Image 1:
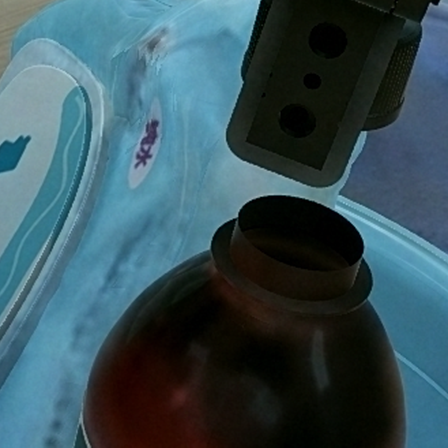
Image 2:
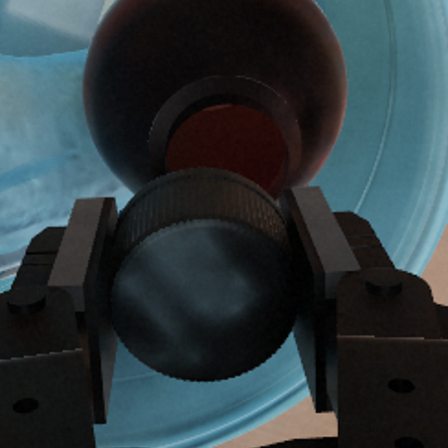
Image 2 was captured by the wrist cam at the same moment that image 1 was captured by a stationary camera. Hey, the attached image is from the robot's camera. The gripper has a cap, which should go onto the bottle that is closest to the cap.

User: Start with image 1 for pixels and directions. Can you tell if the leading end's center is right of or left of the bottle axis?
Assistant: Left
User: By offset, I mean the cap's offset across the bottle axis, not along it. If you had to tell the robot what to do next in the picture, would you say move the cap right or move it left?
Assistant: I'd say move it right.
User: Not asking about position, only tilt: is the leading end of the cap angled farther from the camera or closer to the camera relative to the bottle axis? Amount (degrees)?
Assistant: 0 degrees
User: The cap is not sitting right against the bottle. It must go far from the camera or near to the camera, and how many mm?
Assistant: Near to the camera, by 6.4 mm.
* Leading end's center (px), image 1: x=320, y=89
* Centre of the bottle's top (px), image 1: x=292, y=261
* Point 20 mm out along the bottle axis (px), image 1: x=318, y=173
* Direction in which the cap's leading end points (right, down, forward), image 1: [-0.21, 0.88, 0.43]
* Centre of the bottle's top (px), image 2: x=225, y=150
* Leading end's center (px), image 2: x=201, y=248
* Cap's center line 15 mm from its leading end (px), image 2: x=203, y=296
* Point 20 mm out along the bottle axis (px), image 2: x=231, y=191
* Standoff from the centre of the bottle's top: 33.7 mm
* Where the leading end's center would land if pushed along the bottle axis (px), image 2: x=195, y=170
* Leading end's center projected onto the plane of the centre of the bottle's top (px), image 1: x=277, y=238
